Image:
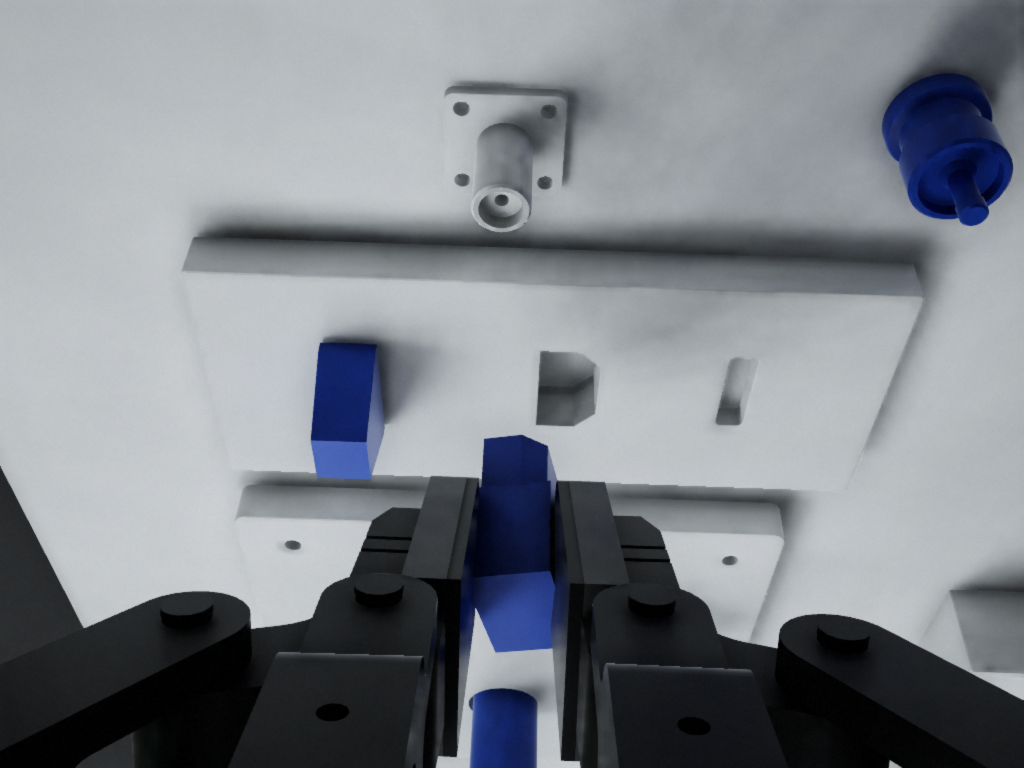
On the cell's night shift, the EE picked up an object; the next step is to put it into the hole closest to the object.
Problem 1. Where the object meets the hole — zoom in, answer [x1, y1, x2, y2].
[270, 230, 780, 740]
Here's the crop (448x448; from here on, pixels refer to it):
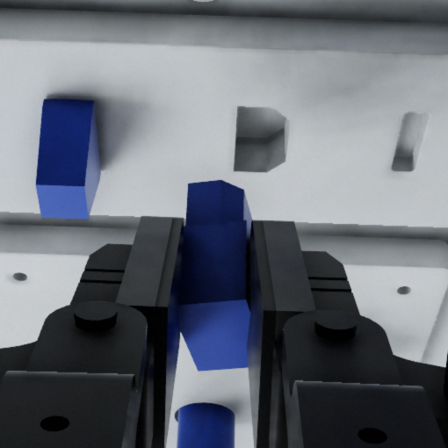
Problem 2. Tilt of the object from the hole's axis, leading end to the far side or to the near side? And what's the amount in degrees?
Near side, 1°
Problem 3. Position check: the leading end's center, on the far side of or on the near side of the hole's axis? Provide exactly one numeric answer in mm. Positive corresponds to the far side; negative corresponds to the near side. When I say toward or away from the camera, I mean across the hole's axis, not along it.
-4
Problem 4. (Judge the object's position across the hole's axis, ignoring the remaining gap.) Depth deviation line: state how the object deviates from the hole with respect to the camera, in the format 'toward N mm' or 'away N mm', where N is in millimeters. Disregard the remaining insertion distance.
toward 4 mm
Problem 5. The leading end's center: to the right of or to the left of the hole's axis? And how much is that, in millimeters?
Left, 7 mm
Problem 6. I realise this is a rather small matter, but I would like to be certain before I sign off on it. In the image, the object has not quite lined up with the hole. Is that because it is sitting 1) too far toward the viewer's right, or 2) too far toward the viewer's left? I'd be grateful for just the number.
2
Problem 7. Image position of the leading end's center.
(223, 211)
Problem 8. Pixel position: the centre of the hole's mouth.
(261, 141)
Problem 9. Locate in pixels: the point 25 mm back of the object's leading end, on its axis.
(220, 335)
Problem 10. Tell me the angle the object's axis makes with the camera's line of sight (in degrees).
53°
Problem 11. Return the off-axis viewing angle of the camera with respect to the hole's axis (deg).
48°
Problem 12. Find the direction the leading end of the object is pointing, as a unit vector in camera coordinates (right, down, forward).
[0.03, -0.74, 0.67]
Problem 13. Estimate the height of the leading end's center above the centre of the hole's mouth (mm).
21 mm
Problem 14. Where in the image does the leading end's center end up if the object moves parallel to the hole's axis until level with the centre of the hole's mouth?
(226, 126)
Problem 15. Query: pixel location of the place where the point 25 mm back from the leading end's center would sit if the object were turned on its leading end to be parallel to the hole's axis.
(220, 334)
